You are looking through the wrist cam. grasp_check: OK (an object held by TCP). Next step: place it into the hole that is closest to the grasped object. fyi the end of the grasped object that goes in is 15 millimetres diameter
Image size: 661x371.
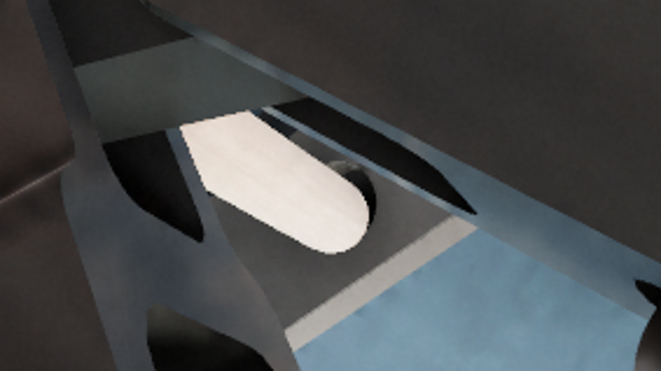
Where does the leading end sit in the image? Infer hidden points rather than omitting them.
(335, 218)
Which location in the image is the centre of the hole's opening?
(338, 201)
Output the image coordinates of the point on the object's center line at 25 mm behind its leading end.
(289, 185)
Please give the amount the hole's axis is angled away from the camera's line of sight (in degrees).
26
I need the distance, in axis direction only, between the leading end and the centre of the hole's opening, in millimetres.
2
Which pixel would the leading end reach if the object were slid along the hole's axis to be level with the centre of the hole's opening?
(341, 219)
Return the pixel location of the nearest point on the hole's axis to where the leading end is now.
(332, 200)
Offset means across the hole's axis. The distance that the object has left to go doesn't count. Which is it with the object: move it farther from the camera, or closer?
Move it farther from the camera, 1 mm.
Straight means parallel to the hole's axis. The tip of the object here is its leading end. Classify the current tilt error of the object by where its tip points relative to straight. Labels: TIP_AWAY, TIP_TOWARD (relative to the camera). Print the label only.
TIP_AWAY
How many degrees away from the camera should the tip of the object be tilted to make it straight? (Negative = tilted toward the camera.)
-5°
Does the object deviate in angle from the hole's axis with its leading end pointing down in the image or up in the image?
Down
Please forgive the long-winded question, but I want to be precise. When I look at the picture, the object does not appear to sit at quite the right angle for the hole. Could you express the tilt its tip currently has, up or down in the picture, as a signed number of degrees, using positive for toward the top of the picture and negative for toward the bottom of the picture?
-10°
